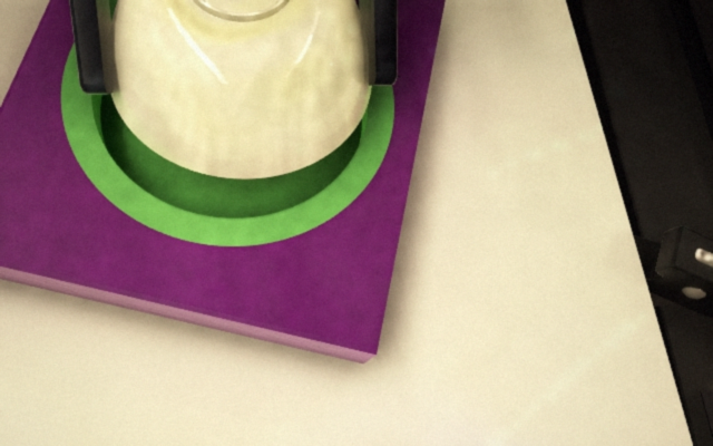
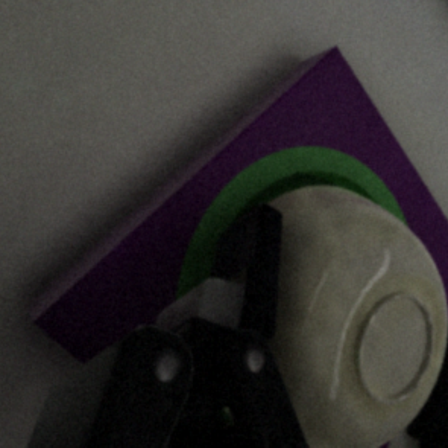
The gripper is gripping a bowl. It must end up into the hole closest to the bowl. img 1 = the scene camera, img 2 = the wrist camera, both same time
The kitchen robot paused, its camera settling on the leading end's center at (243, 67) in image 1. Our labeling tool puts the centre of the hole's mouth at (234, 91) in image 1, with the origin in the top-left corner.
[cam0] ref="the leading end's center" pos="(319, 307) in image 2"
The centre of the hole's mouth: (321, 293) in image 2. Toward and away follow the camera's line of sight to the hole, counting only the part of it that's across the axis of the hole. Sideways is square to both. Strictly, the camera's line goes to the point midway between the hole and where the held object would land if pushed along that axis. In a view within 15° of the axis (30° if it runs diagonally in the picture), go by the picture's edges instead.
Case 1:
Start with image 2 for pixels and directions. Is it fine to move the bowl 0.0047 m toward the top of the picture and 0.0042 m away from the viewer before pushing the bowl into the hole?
Not yet. Tilt the bowl's rear end 6 degrees toward the top of the picture, pivoting on its leading end. Then make that move, and slide it straight in.
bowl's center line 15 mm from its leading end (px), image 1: (242, 35)
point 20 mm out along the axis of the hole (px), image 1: (232, 56)
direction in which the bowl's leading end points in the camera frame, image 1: [-0.13, 0.42, 0.90]
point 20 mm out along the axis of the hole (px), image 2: (359, 302)
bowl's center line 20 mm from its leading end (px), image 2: (357, 325)
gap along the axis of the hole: 0.0056 m
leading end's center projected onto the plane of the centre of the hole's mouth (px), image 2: (309, 304)
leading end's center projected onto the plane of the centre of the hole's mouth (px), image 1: (243, 77)

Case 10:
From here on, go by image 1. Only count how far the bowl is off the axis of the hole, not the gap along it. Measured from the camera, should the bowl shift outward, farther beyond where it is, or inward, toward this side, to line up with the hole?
Inward

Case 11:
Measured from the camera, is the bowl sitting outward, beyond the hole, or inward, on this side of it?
Outward

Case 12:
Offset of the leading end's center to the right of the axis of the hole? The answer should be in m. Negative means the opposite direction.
0.0031

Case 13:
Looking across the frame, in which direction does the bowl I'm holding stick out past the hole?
To the right.
